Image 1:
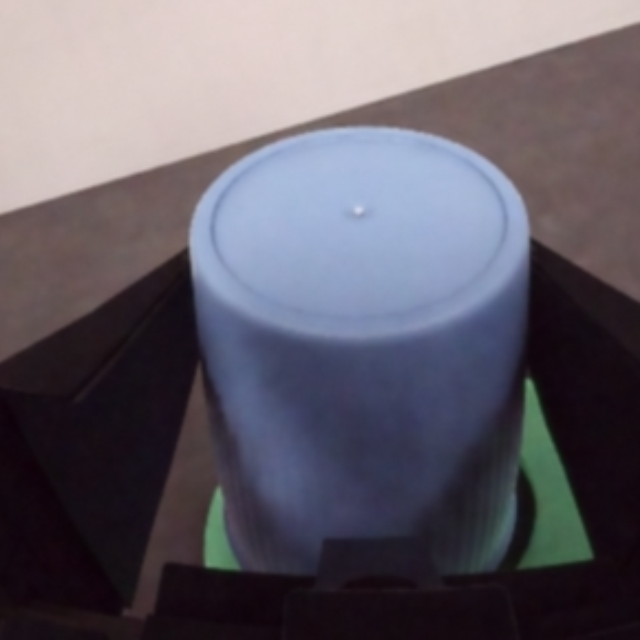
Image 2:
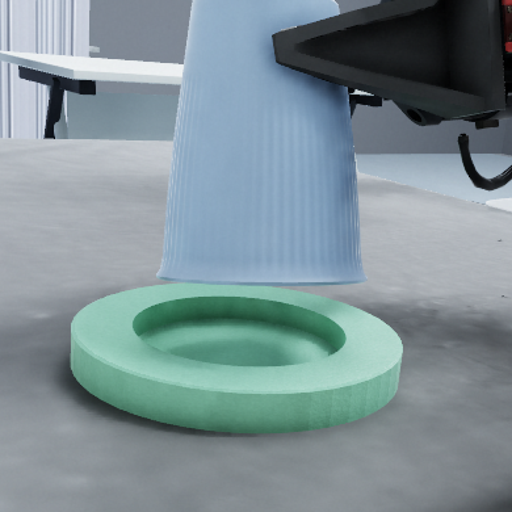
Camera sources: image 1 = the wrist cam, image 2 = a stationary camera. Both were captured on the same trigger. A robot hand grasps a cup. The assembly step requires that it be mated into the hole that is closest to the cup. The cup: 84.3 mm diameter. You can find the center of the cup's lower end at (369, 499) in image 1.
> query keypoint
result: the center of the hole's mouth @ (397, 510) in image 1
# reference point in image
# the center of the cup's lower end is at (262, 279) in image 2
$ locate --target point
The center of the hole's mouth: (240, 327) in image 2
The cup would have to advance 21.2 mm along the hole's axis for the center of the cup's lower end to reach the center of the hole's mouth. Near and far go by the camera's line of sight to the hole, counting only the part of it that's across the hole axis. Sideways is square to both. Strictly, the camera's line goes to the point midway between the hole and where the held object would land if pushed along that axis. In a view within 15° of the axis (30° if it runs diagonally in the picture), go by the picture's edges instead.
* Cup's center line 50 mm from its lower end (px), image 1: (365, 406)
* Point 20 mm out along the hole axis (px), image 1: (384, 482)
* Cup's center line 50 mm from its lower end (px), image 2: (263, 154)
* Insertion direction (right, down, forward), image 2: [-0.10, 0.95, 0.30]
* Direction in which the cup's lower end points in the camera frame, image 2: [-0.01, 0.99, 0.10]
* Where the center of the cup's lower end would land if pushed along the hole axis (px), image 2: (258, 329)
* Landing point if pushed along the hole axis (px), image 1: (385, 528)

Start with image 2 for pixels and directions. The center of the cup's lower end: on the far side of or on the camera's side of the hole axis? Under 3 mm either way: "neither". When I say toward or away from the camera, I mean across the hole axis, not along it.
neither

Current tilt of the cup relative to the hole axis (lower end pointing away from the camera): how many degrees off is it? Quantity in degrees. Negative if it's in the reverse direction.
-12

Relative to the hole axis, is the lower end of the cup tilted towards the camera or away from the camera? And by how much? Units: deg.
Towards, 12°

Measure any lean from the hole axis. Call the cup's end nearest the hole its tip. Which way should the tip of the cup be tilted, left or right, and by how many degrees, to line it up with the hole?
Left, 4 degrees

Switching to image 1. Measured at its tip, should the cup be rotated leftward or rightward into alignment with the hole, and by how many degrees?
Rightward, 11°

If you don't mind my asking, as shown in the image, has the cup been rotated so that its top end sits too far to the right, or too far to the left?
Its top end sits 11° too far to the right.
